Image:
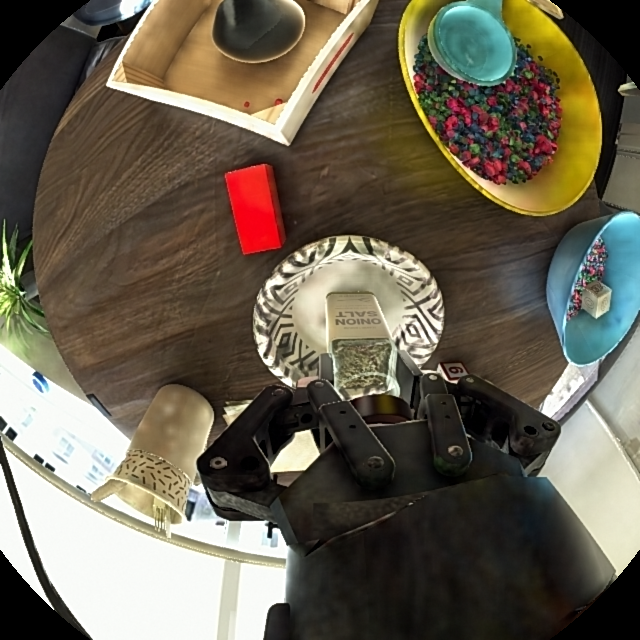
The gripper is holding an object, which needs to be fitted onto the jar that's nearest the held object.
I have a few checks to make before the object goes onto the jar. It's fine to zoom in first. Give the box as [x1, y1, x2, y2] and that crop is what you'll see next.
[300, 340, 420, 460]
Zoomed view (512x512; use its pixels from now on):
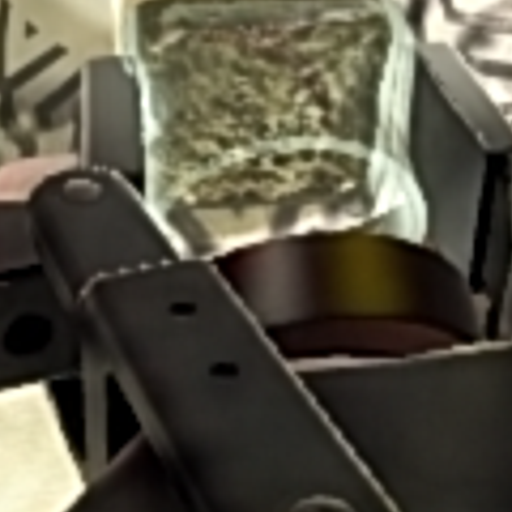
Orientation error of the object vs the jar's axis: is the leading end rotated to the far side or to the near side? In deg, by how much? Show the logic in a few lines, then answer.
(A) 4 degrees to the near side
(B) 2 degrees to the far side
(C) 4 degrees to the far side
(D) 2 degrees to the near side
Leading end at [303, 341]
10 mm back along its center line: [312, 407]
If it were straight, that would be at [314, 404]
The difference has a component of 3.3 px to the far side
At about 4.64 px/mm, that's 3.3 / 4.64 = 0.7 mm
Its tail end leans asin(0.7 / 10) = 4° that way, so its leading end points to the near side
Answer: A
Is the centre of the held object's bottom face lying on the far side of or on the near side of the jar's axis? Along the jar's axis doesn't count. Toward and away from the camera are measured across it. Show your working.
Leading end at [303, 341], jar at [284, 245]
Gap along the axis ≈ 14.3 mm
Pushed straight on, it lands at [288, 260]
Its miss has a component of 15.5 px to the far side
Scale that way ≈ 5.0 px/mm
Offset = 15.5 / 5.0 = 3.1 mm
Answer: far side
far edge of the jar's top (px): [301, 333]
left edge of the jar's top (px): [141, 272]
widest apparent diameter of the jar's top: 291 px
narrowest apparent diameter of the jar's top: 197 px
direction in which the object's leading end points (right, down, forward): [0.01, -0.56, 0.83]
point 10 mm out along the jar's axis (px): [295, 301]
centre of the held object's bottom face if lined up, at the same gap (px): [300, 326]
